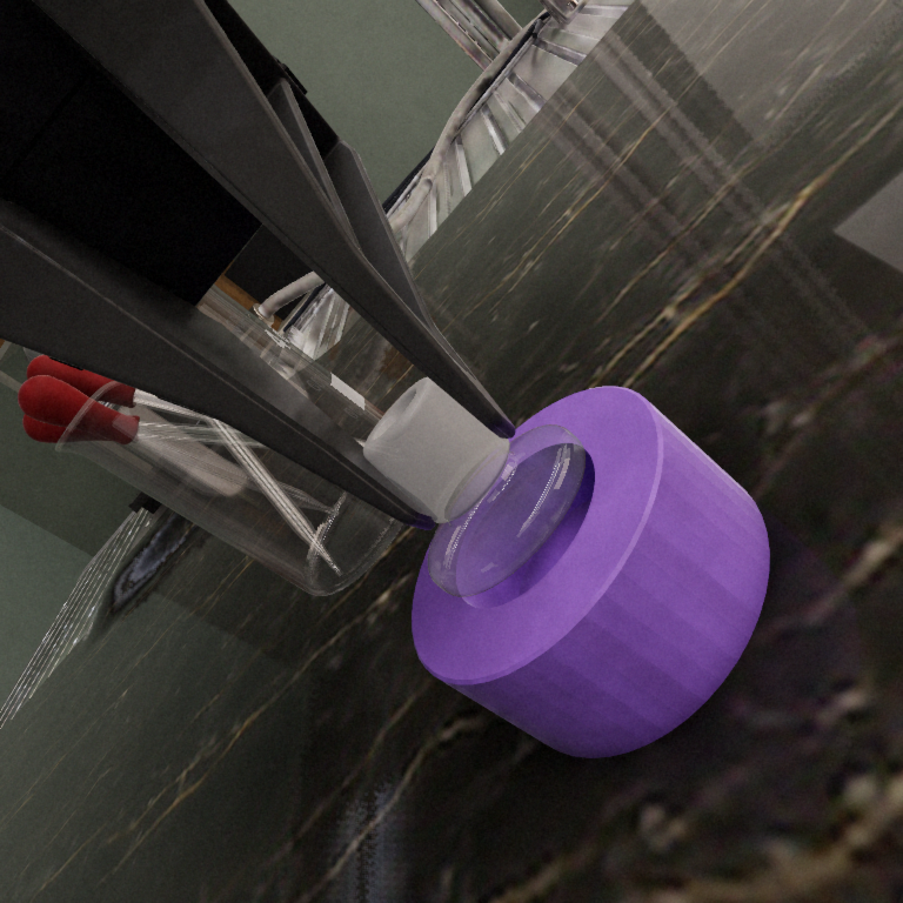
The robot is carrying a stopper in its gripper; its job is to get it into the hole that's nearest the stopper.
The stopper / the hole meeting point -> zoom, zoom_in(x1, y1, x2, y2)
zoom_in(330, 360, 710, 740)
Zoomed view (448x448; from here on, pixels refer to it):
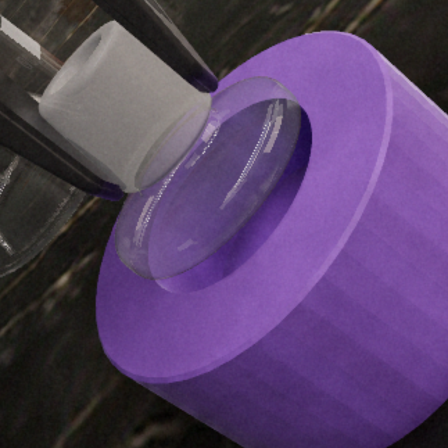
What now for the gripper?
Swing the stopper's tail end 3.6° down in the image and 6.7° closer to the camera, pivoting on its leading end. Shift the stopper 6.5 mm farther from the camera. Then guide it straight in.
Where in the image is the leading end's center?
(217, 186)
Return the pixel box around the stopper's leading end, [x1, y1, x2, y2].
[137, 96, 306, 284]
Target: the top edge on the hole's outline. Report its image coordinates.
(292, 100)
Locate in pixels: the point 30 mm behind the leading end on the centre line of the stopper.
(78, 66)
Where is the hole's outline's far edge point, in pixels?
(185, 161)
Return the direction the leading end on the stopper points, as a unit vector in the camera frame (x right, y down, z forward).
[0.73, 0.63, 0.25]
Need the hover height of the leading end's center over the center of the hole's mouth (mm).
5.2 mm
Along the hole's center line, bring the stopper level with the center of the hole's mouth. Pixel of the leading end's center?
(240, 203)
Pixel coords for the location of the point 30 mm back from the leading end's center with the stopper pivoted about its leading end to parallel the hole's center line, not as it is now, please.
(74, 78)
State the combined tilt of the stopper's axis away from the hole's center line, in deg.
7.6°
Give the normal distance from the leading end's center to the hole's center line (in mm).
6.5 mm
